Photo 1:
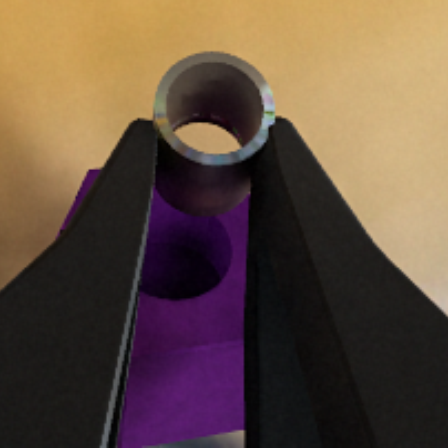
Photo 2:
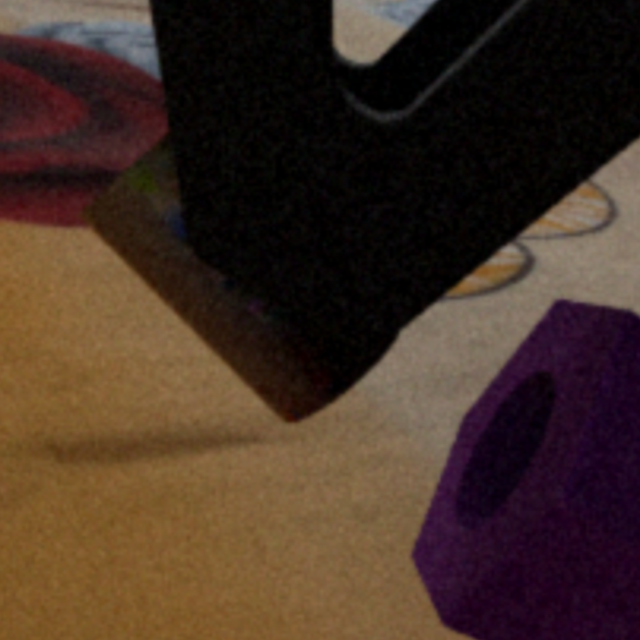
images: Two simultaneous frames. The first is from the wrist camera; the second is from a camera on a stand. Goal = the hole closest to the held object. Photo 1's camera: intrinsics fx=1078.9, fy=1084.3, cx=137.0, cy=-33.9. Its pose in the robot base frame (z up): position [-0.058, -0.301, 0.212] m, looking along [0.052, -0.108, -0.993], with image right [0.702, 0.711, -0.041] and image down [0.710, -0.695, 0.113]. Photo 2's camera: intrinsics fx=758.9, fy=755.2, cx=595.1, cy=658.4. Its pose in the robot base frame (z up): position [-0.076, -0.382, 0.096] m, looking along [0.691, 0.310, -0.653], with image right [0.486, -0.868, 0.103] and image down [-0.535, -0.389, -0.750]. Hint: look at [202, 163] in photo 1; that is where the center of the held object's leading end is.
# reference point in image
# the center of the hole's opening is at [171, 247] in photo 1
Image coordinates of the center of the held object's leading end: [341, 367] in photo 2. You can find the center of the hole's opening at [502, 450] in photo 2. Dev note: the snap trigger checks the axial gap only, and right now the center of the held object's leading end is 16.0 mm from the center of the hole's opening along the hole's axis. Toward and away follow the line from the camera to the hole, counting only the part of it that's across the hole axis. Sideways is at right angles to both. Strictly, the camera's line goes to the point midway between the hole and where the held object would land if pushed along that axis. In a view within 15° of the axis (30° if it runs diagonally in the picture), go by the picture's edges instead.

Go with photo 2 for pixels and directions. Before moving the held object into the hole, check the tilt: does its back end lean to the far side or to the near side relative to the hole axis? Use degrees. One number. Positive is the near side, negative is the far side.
7
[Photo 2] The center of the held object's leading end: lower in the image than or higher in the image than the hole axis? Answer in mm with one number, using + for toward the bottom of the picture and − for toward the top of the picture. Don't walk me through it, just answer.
1.1
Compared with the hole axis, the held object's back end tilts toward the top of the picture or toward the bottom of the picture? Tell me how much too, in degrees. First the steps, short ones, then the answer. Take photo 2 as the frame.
Leading end at [341, 367]
10 mm back along its center line: [256, 270]
If it were straight, that would be at [231, 302]
The difference has a component of 39.9 px toward the top of the picture
At about 11.98 px/mm, that's 39.9 / 11.98 = 3.3 mm
Its back end leans asin(3.3 / 10) = 19° that way, so its leading end points toward the bottom of the picture
Answer: 19° up
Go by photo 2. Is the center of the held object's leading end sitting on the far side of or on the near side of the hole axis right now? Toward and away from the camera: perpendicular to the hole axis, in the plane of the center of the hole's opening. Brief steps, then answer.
Photo 2: leading end at [341, 367], hole at [502, 450]
Photo 1: leading end at [202, 163], hole at [171, 247]
Let g be the gap along the axis, d the offset away from photo 2's camera, and s the offset downward in photo 2
s ≈ 1.1 mm
In photo 2 it looks 16.3 mm out along the axis: 0.95 g + 0.32 d = 16.3
In photo 1 it looks 2.7 mm across the axis (right is positive): 0.92 d - 0.39 s = 2.7
Solving: g = 16.0 mm, d = 3.4 mm
Answer: far side
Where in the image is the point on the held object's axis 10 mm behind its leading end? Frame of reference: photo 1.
[208, 137]
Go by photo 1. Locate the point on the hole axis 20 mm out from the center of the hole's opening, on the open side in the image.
[183, 154]
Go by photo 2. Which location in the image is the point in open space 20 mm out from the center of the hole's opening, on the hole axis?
[307, 332]
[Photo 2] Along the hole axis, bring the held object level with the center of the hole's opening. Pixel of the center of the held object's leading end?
[487, 454]
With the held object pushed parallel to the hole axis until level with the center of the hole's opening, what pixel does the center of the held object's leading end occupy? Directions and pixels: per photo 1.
[191, 236]
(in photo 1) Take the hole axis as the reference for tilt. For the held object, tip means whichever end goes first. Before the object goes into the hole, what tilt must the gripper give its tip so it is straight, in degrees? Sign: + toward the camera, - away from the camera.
+21°
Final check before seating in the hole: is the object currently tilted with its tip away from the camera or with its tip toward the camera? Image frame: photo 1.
It is tilted with its tip 21° away from the camera.
